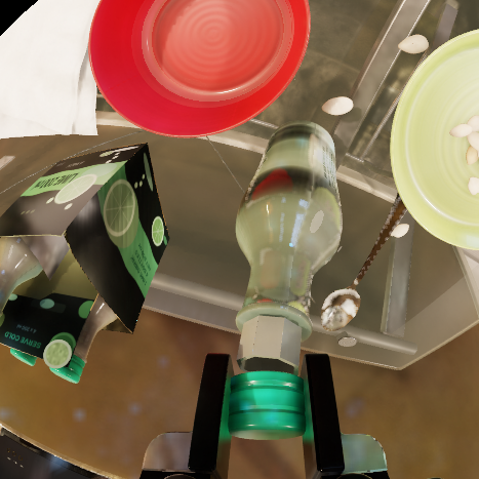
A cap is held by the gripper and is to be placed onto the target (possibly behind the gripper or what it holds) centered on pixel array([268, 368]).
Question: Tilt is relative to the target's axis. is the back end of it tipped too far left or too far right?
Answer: right

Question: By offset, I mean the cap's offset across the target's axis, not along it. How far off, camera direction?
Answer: 5.3 mm too far from the camera.

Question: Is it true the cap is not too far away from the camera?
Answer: No
